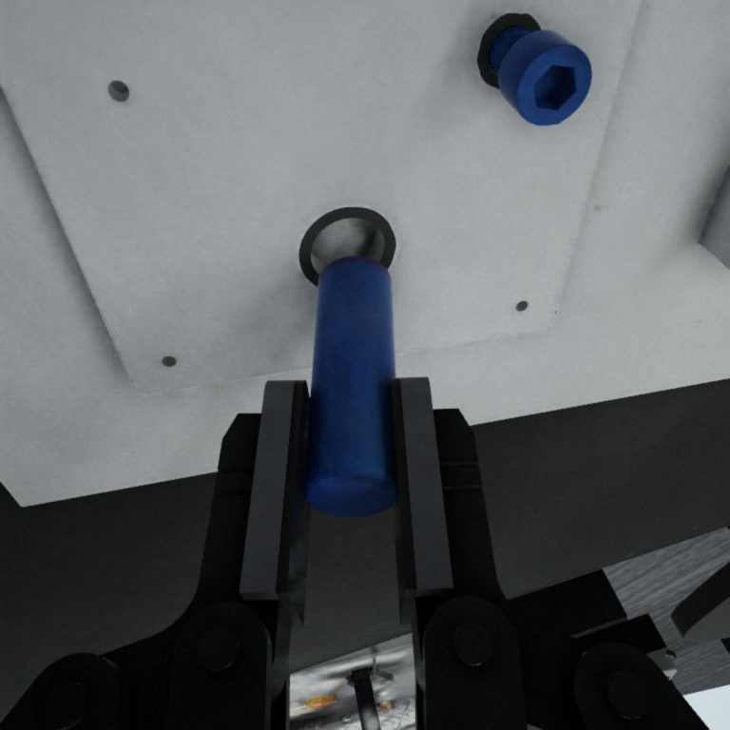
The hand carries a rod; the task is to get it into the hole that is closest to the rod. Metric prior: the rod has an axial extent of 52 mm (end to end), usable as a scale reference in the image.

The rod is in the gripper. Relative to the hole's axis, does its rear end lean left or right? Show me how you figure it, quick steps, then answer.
Leading end at (355, 282)
50 mm back along its center line: (353, 488)
If it were straight, that would be at (416, 465)
The difference has a component of 68.4 px left
At about 6.16 px/mm, that's 68.4 / 6.16 = 11.1 mm
Its rear end leans asin(11.1 / 50) = 13° that way, so its leading end points right
So: Left
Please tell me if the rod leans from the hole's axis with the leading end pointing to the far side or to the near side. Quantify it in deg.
Near side, 3 degrees
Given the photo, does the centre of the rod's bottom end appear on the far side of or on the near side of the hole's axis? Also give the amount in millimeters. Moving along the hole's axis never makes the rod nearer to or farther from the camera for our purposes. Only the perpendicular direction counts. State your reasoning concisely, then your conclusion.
Leading end at (355, 282), hole at (348, 252)
Gap along the axis ≈ 5.6 mm
Pushed straight in, it lands at (350, 268)
Its miss has a component of 15.2 px to the far side
Scale that way ≈ 3.7 px/mm
Offset = 15.2 / 3.7 = 4.1 mm
So: Far side, 4.1 mm
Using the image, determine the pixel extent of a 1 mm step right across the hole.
4.5
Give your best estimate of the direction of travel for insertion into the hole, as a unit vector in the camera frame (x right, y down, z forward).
[-0.21, -0.68, 0.70]
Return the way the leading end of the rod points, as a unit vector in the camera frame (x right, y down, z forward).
[0.00, -0.77, 0.64]
